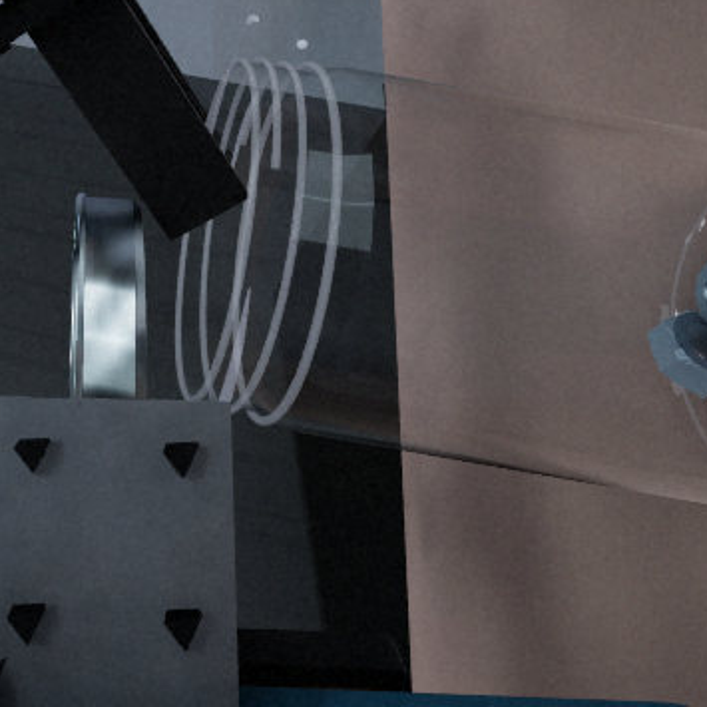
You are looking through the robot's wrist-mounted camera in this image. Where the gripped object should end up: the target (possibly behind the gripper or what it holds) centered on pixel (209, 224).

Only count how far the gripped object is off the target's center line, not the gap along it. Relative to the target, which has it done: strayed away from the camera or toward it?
away

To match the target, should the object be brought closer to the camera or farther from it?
Closer

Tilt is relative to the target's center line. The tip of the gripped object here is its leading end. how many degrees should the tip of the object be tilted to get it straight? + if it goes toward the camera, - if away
-4°

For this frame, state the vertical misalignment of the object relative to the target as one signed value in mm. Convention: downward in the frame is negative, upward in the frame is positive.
-36 mm

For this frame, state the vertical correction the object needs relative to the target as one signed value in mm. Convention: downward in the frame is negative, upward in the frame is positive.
+36 mm

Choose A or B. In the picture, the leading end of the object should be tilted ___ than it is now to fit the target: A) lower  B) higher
A

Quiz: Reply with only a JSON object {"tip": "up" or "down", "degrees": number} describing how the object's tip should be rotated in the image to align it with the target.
{"tip": "down", "degrees": 9}

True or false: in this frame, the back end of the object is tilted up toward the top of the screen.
False
